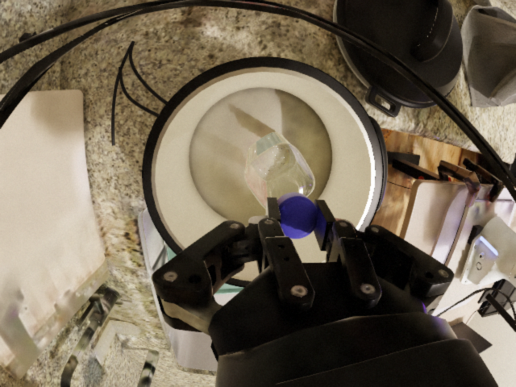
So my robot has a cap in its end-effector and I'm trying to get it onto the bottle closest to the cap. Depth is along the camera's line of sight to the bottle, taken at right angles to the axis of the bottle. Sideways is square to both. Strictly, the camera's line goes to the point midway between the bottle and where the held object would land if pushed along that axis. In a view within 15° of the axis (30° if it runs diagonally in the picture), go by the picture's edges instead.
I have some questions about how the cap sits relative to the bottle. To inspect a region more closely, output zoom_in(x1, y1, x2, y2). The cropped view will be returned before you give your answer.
zoom_in(240, 150, 340, 250)
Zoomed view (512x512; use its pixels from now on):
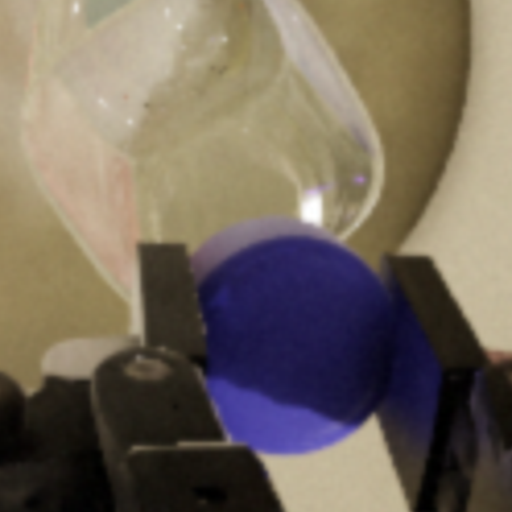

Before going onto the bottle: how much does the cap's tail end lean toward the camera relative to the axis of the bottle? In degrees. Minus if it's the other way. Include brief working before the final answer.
Leading end at x=271, y=320
20 mm back along its center line: x=296, y=355
If it were straight, that would be at x=294, y=384
The difference has a component of 25.1 px toward the camera
At about 6.58 px/mm, that's 25.1 / 6.58 = 3.8 mm
Its tail end leans asin(3.8 / 20) = 11° that way, so its leading end points away from the camera
=> 11

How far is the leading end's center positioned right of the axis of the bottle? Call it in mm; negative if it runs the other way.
0.5

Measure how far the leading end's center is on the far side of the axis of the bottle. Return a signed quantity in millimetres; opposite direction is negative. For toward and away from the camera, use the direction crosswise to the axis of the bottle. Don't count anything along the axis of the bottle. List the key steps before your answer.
Leading end at x=271, y=320, bottle at x=238, y=242
Gap along the axis ≈ 14.4 mm
Pushed straight on, it lands at x=257, y=282
Its miss has a component of 43.8 px away from the camera
Scale that way ≈ 5.82 px/mm
Offset = 43.8 / 5.82 = 7.5 mm
=> 7.5
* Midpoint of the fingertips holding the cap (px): x=277, y=309
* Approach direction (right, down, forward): [-0.02, -0.35, 0.94]
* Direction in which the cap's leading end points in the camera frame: [-0.02, -0.15, 0.99]
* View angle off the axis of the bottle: 23 degrees
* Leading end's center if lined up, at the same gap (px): x=252, y=278
